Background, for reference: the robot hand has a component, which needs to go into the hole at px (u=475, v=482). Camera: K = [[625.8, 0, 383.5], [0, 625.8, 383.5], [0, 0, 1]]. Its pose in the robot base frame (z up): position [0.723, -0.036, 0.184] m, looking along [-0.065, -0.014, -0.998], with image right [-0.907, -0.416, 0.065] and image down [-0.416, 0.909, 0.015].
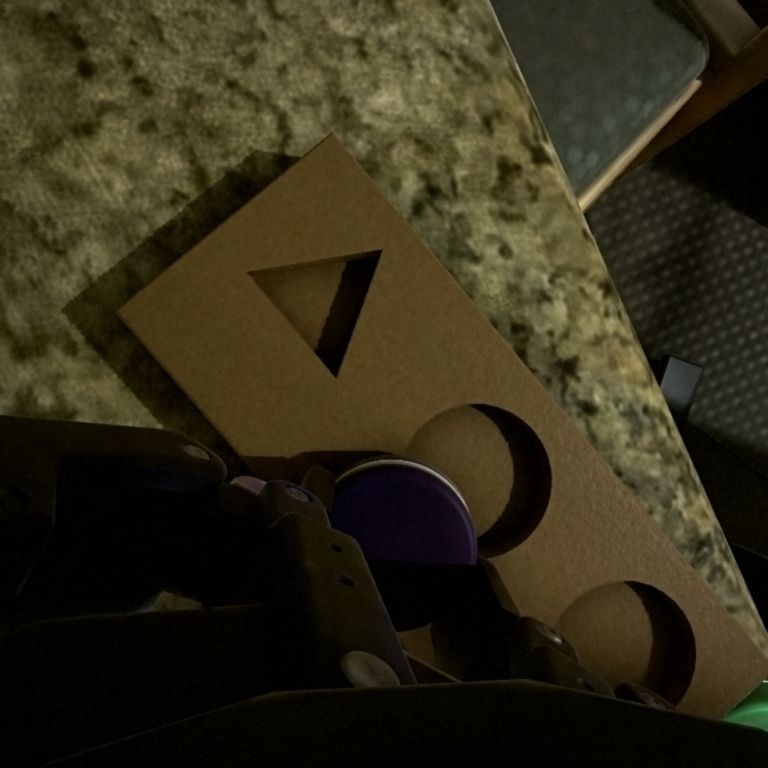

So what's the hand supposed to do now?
Tilt the component's back end 4.3 deg right and 5.0 deg up in the image, pivoting on its leading end. Shift the component 22 mm right and 12 mm up in the image. Then guide it straight in.
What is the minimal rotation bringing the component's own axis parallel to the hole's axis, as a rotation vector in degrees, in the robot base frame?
[6, -2, 0]
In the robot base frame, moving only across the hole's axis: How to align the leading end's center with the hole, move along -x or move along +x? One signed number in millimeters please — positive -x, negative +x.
+15
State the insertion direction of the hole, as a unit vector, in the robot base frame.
[0.00, 0.00, -1.00]
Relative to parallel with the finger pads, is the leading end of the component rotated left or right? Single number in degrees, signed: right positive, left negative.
+0.2
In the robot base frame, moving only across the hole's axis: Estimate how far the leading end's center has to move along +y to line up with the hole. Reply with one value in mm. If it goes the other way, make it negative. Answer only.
-20
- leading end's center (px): (391, 532)
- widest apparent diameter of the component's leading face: 159 px
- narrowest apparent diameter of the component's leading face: 153 px
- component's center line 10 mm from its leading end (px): (391, 546)
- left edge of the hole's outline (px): (397, 482)
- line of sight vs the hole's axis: 15.4 deg
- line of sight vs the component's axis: 19.2 deg
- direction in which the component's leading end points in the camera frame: [0.01, -0.10, 0.99]
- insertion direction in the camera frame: [-0.07, -0.01, 1.00]
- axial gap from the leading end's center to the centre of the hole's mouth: 3 mm
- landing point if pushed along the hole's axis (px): (390, 528)
